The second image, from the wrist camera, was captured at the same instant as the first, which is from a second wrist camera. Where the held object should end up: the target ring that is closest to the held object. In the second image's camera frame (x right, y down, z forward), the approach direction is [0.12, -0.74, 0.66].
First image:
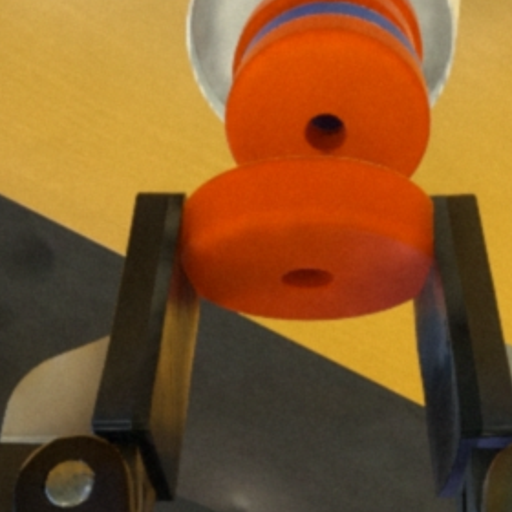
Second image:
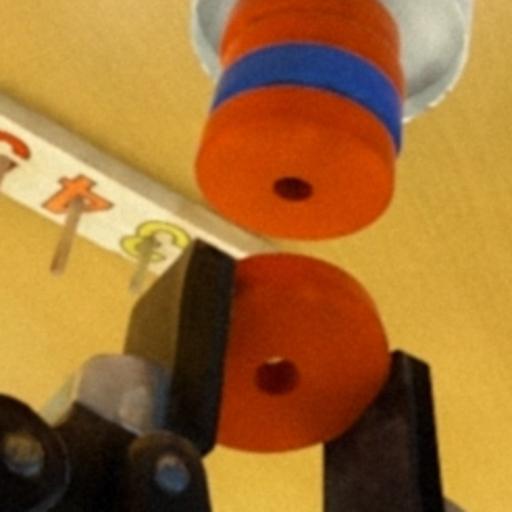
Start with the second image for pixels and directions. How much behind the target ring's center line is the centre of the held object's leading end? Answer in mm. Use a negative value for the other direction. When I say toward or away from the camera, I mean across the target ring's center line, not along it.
2.3

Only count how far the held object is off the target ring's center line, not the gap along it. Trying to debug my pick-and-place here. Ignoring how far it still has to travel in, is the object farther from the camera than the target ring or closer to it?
Farther

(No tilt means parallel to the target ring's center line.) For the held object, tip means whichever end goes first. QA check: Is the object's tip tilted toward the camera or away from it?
The tip is tilted 26° away from the camera.

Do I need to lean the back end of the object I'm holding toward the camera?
No.

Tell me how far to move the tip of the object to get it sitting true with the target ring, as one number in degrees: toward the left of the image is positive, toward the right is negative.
-10°

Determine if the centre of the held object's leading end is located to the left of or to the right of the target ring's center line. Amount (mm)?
0.0 mm
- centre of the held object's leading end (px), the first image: (308, 218)
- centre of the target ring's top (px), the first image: (325, 133)
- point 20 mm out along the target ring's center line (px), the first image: (319, 194)
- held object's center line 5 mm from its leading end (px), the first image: (308, 249)
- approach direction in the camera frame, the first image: [0.10, -0.63, 0.77]
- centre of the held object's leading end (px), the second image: (271, 339)
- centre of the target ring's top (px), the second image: (292, 190)
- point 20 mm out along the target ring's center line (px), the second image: (279, 283)
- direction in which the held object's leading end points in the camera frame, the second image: [-0.10, -0.39, 0.91]
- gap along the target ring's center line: 29.8 mm
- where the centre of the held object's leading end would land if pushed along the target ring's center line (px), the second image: (291, 197)
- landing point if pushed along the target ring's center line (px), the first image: (319, 123)

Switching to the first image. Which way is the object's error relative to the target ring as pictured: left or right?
Left

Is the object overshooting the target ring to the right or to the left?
left

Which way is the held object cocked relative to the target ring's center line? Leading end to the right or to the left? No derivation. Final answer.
left
